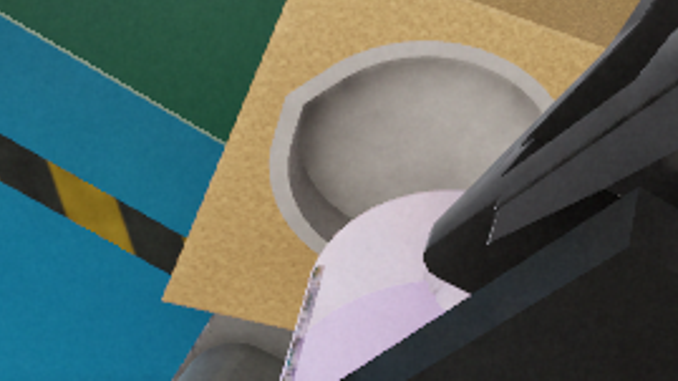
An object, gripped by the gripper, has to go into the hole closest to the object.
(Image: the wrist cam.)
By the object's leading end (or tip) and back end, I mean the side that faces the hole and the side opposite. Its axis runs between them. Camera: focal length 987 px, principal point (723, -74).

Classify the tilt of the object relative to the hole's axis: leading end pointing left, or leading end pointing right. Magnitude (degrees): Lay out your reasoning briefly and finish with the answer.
Leading end at (448, 292)
10 mm back along its center line: (445, 324)
If it were straight, that would be at (446, 323)
The difference has a component of 1.0 px left
At about 4.46 px/mm, that's 1.0 / 4.46 = 0.2 mm
Its back end leans asin(0.2 / 10) = 1° that way, so its leading end points right
Answer: right, 1°

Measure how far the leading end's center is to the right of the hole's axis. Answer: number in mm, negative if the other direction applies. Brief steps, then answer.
Leading end at (448, 292), hole at (425, 168)
Gap along the axis ≈ 34.8 mm
Pushed straight in, it lands at (455, 200)
Its miss has a component of 33.2 px right
Scale that way ≈ 3.83 px/mm
Offset = 33.2 / 3.83 = 8.7 mm
Answer: +8.7

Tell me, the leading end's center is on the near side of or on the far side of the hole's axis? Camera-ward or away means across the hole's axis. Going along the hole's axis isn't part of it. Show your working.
Leading end at (448, 292), hole at (425, 168)
Gap along the axis ≈ 34.8 mm
Pushed straight in, it lands at (455, 200)
Its miss has a component of 30.6 px to the far side
Scale that way ≈ 3.07 px/mm
Offset = 30.6 / 3.07 = 10.0 mm
Answer: far side

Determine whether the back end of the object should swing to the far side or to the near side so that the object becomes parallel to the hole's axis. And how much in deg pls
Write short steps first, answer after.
Leading end at (448, 292)
10 mm back along its center line: (445, 324)
If it were straight, that would be at (446, 323)
The difference has a component of 0.7 px to the far side
At about 3.36 px/mm, that's 0.7 / 3.36 = 0.2 mm
Its back end leans asin(0.2 / 10) = 1° that way, so its leading end points to the near side
Answer: near side, 1°
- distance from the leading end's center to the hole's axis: 13.2 mm
